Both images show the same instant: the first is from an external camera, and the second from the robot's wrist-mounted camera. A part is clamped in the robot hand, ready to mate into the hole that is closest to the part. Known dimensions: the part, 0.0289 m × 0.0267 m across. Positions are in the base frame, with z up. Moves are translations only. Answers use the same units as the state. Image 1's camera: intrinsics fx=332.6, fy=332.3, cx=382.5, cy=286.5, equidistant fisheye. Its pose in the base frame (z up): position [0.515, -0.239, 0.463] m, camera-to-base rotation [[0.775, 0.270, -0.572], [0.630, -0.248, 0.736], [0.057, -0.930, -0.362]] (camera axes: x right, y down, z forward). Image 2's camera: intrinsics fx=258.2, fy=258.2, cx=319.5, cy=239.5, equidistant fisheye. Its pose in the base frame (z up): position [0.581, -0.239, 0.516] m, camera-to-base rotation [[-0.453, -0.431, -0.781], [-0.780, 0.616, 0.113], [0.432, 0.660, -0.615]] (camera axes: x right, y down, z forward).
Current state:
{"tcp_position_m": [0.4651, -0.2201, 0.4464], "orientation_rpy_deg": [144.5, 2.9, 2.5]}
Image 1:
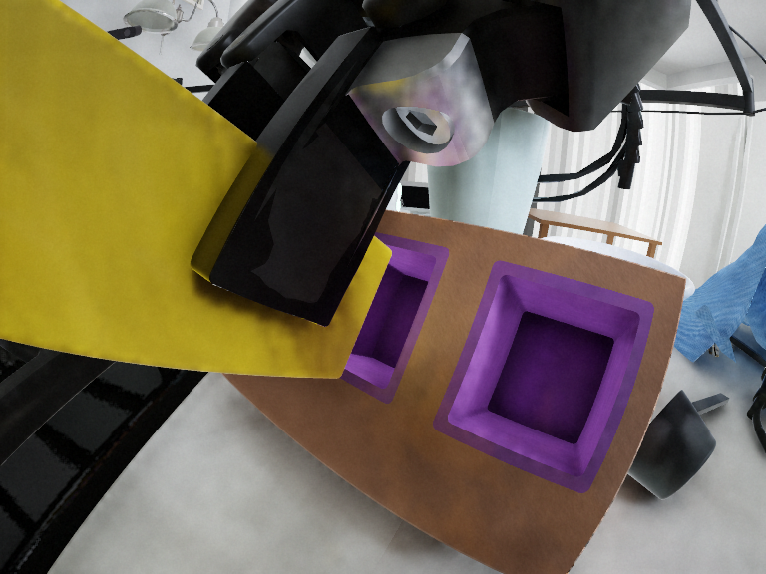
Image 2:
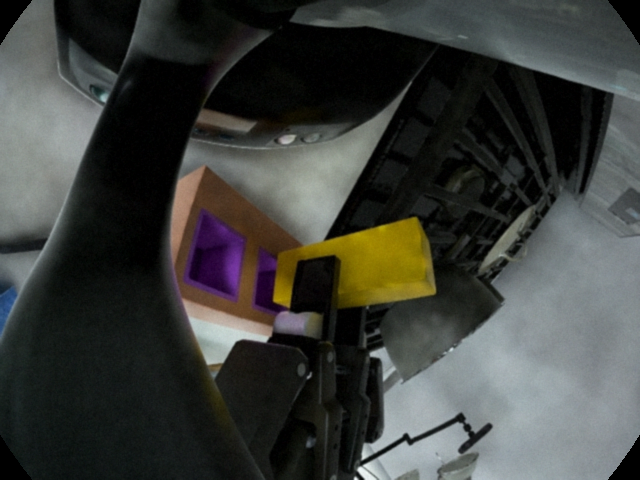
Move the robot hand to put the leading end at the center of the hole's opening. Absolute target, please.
[0.4711, -0.2129, 0.4438]

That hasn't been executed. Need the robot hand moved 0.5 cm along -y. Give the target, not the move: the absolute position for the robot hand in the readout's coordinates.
[0.4651, -0.2251, 0.4464]

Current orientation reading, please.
[144.5, 2.9, 2.5]
